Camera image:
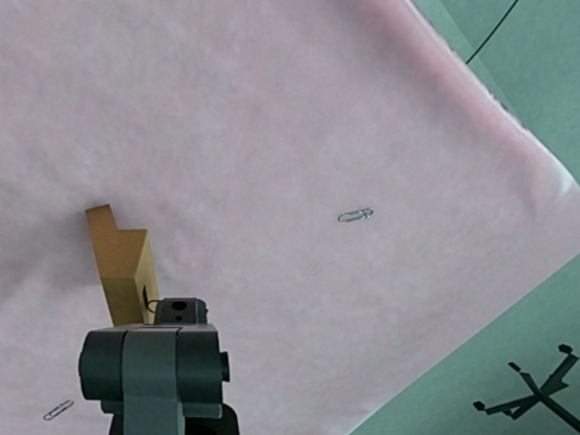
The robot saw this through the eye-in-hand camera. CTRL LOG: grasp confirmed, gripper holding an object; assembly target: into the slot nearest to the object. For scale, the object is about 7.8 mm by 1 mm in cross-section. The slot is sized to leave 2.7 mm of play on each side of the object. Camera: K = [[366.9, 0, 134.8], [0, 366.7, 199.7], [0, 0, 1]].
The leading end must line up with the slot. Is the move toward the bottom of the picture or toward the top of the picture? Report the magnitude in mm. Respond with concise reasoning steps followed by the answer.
Leading end at (146, 306), slot at (145, 297)
Gap along the axis ≈ 1.1 mm
Pushed straight in, it lands at (144, 306)
Its miss has a component of 8.5 px toward the bottom of the picture
Scale that way ≈ 2.19 px/mm
Offset = 8.5 / 2.19 = 3.9 mm
=> 3.9 mm up
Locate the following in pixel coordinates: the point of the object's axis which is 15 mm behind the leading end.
(178, 307)
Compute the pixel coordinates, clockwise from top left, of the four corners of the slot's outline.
(144, 283), (148, 302), (146, 312), (142, 292)
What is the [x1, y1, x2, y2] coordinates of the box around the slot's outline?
[142, 283, 148, 312]
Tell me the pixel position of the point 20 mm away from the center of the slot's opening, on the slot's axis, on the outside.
(187, 299)
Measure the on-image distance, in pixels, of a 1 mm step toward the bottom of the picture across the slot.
2.2
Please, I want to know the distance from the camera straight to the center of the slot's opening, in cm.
18.1 cm
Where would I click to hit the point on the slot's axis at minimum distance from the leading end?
(147, 297)
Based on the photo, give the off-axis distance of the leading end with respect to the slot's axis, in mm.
4.2
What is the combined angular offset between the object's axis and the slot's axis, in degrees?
1
